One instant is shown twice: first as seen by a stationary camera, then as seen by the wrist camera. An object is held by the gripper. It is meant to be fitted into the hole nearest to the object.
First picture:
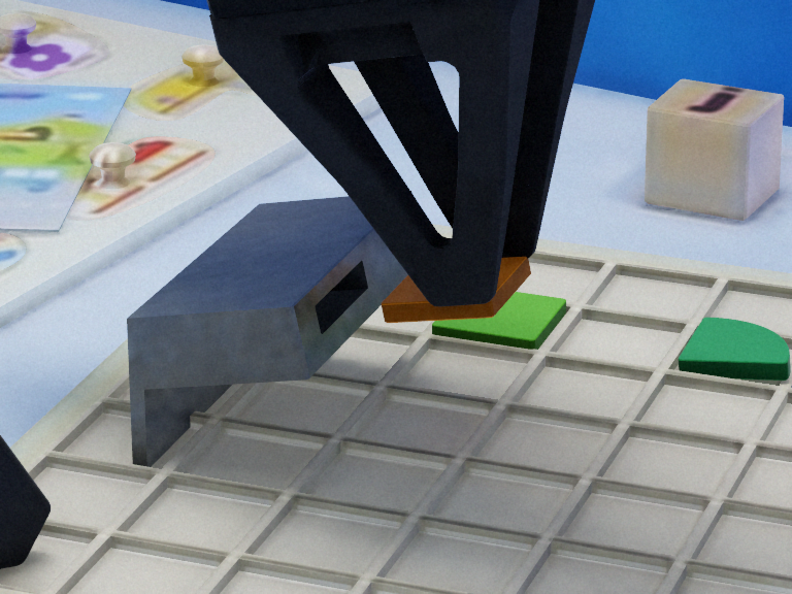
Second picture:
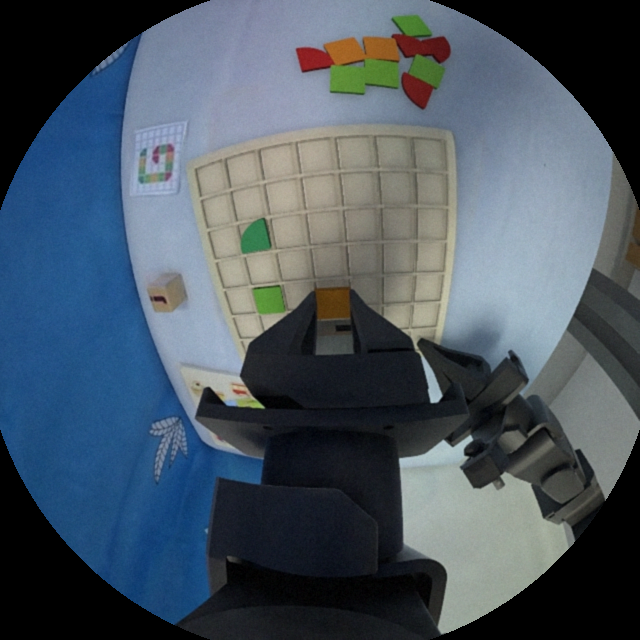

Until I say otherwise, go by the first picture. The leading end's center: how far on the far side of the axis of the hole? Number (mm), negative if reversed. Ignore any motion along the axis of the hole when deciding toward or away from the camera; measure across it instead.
14.3

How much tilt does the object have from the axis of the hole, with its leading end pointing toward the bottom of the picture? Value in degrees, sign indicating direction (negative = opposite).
-1

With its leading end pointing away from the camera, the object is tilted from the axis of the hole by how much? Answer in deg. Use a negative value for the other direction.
0
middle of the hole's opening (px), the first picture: (342, 296)
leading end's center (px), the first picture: (402, 291)
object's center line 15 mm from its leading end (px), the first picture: (465, 288)
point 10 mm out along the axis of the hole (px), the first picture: (383, 293)
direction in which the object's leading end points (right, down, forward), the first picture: [-0.91, 0.05, 0.41]
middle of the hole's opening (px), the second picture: (353, 327)
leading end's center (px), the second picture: (334, 316)
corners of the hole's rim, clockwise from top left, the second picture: (334, 325), (370, 323), (371, 329), (334, 331)
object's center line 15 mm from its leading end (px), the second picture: (333, 301)
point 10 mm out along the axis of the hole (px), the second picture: (352, 318)
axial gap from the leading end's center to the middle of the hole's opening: 8.2 mm
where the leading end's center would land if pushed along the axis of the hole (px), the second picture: (335, 324)
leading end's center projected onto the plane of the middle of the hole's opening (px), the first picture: (368, 294)
